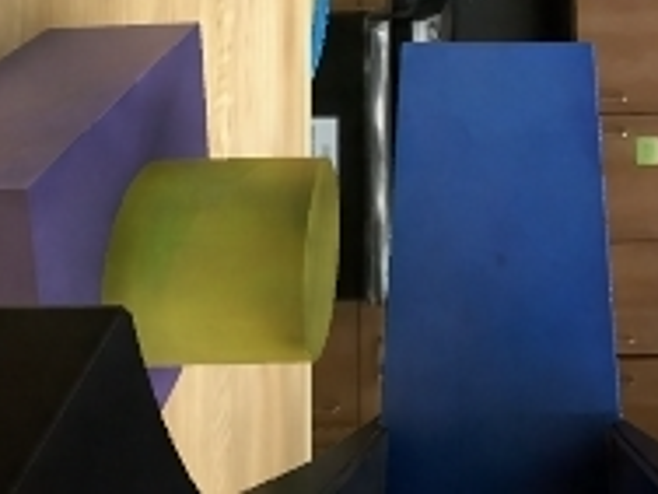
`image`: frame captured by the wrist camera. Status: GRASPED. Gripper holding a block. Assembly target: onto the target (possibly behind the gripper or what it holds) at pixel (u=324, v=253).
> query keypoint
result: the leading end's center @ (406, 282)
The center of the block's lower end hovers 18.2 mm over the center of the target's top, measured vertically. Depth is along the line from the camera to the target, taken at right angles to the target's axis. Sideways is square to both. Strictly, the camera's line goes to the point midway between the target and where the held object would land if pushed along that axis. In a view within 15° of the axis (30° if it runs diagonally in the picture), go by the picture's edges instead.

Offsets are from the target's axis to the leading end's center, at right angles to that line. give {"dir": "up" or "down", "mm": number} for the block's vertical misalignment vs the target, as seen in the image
{"dir": "down", "mm": 6}
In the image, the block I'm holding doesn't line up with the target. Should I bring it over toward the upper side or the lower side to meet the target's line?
upper
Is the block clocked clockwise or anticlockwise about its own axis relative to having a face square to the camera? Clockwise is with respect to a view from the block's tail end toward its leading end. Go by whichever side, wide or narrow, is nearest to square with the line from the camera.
Clockwise
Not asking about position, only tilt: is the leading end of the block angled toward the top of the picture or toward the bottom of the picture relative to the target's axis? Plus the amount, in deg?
Up, 1 deg
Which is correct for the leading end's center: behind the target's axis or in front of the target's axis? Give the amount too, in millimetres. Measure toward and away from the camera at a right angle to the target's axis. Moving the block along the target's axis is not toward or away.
Unclear from this view: somewhere between 12 mm in front and 5 mm behind. A closer look or another angle would help.
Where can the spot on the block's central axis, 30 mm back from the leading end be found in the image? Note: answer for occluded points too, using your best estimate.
(555, 281)
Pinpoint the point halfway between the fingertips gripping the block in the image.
(491, 439)
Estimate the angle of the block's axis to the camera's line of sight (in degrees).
85 deg
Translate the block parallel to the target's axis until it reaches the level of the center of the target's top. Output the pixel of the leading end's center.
(316, 284)
